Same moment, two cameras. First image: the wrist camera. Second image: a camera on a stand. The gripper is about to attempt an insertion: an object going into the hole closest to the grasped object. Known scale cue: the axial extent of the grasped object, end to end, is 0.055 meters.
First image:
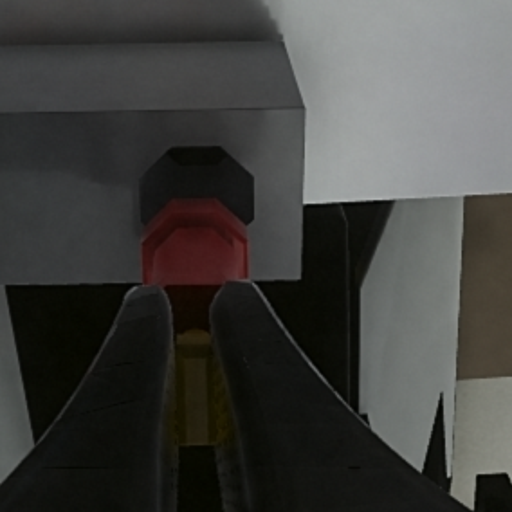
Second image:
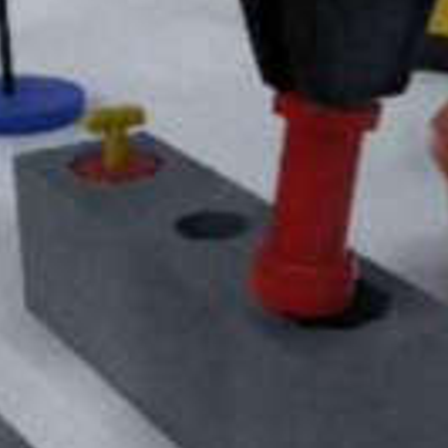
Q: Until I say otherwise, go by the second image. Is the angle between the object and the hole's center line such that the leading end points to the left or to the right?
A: left
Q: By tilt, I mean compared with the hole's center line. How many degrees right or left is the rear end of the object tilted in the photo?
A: 7° right.
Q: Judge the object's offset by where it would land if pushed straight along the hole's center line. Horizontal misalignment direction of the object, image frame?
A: left
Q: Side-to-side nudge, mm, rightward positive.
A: 6.6 mm
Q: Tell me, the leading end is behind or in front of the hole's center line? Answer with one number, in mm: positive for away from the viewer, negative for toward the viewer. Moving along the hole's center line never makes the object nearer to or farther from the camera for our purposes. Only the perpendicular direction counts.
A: -4.1
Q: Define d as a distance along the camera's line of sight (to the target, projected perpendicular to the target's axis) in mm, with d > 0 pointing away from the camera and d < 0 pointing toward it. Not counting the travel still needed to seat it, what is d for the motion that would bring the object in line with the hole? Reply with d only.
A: 4.1
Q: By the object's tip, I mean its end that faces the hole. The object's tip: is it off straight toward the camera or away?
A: Toward, by 4°.
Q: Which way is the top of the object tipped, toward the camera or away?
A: away
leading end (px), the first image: [195, 245]
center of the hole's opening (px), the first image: [196, 199]
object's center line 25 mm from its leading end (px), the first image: [195, 301]
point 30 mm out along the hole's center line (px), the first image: [195, 284]
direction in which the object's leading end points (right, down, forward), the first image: [-0.02, -0.25, 0.97]
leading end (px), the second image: [300, 296]
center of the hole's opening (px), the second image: [334, 302]
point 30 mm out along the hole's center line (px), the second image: [337, 161]
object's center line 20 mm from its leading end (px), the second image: [314, 199]
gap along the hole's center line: 3.4 mm
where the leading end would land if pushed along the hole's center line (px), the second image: [300, 312]
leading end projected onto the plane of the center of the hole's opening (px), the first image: [195, 236]
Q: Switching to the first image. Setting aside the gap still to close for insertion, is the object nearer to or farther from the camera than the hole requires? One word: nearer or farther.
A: farther
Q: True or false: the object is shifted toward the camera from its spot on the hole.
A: False
